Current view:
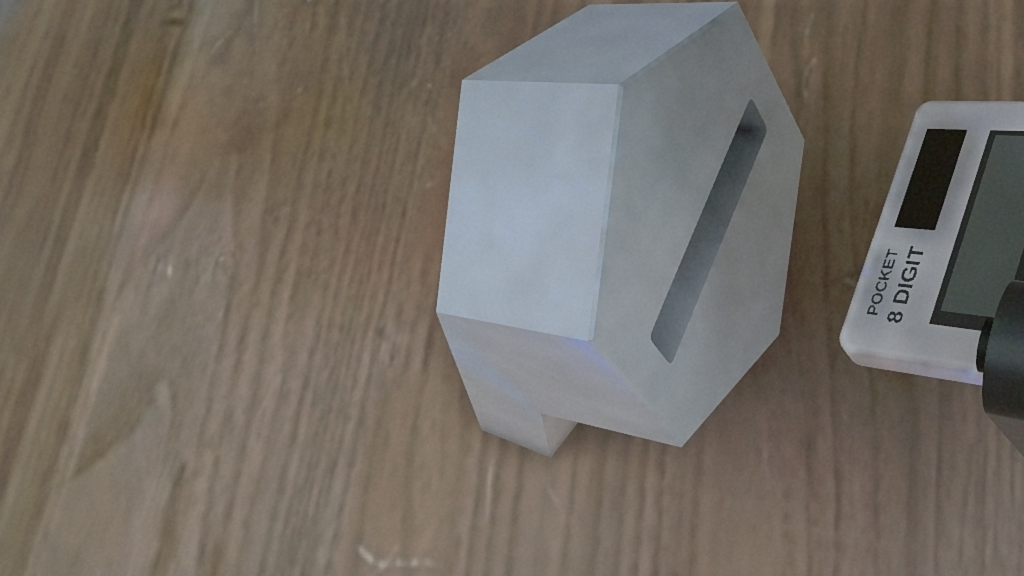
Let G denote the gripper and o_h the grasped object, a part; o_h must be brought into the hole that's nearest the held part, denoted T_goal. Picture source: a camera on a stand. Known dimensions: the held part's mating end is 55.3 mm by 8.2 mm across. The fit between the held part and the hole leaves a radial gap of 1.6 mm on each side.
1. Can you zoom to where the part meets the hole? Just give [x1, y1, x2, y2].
[524, 20, 1024, 520]
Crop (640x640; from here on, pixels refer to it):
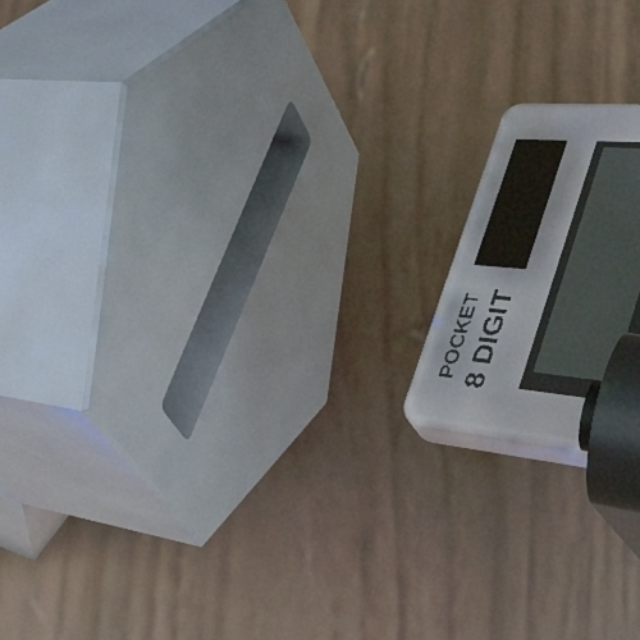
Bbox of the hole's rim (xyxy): [159, 97, 312, 442]
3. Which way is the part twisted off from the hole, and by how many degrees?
Counterclockwise, 3°
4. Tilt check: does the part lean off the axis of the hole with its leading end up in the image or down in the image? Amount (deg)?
Down, 1°
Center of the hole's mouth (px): (240, 265)
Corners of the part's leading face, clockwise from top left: (504, 102), (519, 131), (415, 439), (396, 416)
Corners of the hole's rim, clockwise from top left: (290, 97), (312, 140), (188, 442), (159, 406)
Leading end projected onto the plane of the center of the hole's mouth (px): (266, 247)
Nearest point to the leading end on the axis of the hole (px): (437, 287)
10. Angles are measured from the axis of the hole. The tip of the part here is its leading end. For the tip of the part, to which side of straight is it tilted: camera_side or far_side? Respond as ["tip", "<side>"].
["tip", "far_side"]
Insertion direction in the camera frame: [-0.78, -0.13, 0.61]
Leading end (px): (460, 266)
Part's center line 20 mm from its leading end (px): (595, 277)
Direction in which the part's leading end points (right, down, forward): [-0.75, -0.11, 0.66]
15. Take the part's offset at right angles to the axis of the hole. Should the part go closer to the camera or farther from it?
Closer
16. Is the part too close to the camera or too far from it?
Too far
